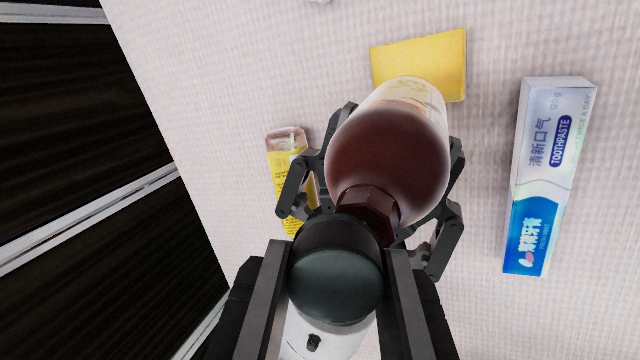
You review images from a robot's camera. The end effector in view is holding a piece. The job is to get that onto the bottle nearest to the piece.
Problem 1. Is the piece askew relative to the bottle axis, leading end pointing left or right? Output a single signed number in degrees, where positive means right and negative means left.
-14

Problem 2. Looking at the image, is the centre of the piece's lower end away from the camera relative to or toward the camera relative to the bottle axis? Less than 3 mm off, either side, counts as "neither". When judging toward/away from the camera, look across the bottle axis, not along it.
away

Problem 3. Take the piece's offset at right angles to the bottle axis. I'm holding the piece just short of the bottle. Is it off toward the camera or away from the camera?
It's off away from the camera.

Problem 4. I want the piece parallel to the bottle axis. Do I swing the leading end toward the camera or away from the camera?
toward

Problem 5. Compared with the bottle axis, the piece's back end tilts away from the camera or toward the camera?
toward

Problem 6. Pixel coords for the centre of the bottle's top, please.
[360, 230]

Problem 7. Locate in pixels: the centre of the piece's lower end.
[335, 250]

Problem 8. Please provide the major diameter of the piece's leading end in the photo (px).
88 px

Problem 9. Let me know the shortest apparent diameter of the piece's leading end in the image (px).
71 px

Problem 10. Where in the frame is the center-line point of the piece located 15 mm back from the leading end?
[335, 283]

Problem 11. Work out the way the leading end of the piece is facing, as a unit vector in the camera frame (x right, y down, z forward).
[0.06, -0.41, 0.91]

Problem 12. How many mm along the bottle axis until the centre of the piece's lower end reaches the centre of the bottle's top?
8.0 mm

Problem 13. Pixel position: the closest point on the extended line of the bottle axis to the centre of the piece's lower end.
[355, 245]

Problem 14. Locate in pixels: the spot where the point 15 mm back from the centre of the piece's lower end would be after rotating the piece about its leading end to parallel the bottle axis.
[321, 283]

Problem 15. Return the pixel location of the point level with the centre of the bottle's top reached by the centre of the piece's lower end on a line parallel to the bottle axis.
[341, 236]
